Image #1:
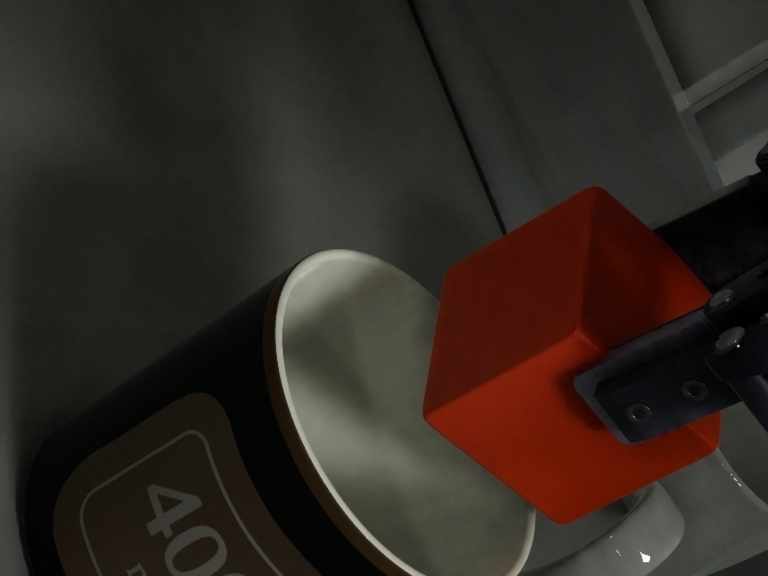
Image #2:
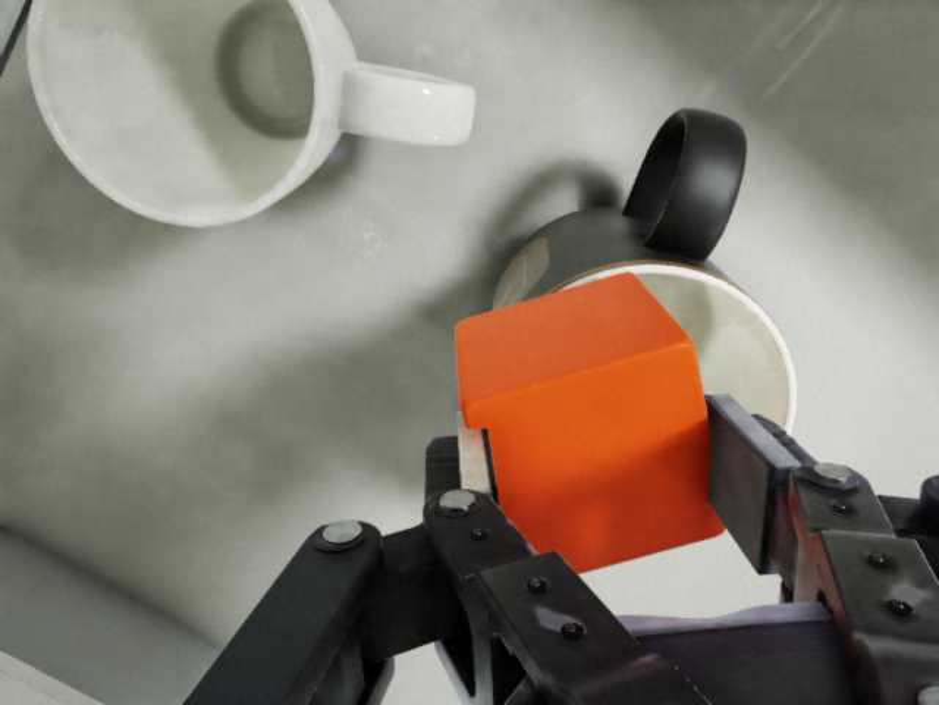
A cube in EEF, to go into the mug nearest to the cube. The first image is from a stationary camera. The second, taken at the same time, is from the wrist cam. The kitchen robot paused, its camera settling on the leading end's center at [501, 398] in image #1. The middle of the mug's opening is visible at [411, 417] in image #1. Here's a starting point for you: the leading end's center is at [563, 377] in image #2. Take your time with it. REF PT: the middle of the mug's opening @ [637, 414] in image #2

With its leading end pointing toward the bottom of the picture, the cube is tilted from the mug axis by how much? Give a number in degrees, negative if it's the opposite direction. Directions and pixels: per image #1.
-1.2
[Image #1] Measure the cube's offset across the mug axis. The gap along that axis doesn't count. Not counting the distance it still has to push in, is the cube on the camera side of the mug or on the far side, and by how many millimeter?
On the far side, 26.9 mm.
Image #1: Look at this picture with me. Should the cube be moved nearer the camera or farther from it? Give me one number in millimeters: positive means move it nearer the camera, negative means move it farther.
+26.9 mm
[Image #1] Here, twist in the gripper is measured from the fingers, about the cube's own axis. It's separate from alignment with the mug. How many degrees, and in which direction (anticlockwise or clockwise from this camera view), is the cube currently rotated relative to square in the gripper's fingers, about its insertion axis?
13.0°, anticlockwise
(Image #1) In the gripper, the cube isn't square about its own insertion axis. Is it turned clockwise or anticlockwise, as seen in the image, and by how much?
anticlockwise, 13.0°
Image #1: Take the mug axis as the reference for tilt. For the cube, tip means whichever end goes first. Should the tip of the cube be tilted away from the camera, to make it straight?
No
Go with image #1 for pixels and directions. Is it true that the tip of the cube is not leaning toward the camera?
Yes
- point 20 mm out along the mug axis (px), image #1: [474, 381]
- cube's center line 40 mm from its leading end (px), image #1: [626, 331]
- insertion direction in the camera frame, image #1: [-0.73, 0.45, 0.51]
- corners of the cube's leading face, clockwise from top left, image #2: [453, 320], [632, 268], [666, 429], [502, 475]
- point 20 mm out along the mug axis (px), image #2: [651, 448]
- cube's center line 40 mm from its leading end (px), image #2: [594, 451]
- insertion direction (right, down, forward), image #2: [0.04, -0.37, 0.93]
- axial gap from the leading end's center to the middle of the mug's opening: 8.6 mm
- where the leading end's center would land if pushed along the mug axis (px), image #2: [561, 365]
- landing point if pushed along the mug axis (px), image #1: [474, 413]
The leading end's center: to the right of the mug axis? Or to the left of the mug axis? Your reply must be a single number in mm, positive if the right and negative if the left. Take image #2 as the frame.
-16.7
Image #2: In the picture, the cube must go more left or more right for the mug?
More right
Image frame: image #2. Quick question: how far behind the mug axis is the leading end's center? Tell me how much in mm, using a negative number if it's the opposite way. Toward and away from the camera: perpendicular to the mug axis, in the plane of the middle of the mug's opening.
-22.0
